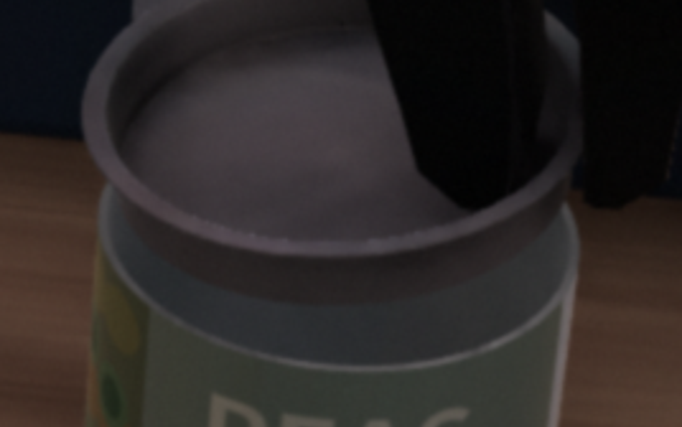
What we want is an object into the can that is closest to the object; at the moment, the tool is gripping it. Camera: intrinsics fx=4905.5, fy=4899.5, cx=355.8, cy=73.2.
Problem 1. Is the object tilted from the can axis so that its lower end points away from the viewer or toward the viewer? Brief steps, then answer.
Lower end at (343, 165)
10 mm back along its center line: (340, 102)
If it were straight, that would be at (349, 101)
The difference has a component of 1.8 px toward the viewer
At about 4.25 px/mm, that's 1.8 / 4.25 = 0.4 mm
Its back end leans asin(0.4 / 10) = 2° that way, so its lower end points away from the viewer
Answer: Away
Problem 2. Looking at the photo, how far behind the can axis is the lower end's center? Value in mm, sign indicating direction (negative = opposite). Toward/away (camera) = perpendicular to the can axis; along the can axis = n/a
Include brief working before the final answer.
Lower end at (343, 165), can at (339, 228)
Gap along the axis ≈ 9.7 mm
Pushed straight in, it lands at (337, 227)
Its miss has a component of 0.6 px away from the viewer
Scale that way ≈ 4.35 px/mm
Offset = 0.6 / 4.35 = 0.1 mm
Answer: +0.1
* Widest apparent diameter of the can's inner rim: 466 px
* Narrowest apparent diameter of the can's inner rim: 263 px
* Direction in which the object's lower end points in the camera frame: [0.04, 0.82, 0.57]
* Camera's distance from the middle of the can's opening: 63.9 cm
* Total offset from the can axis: 0.2 mm
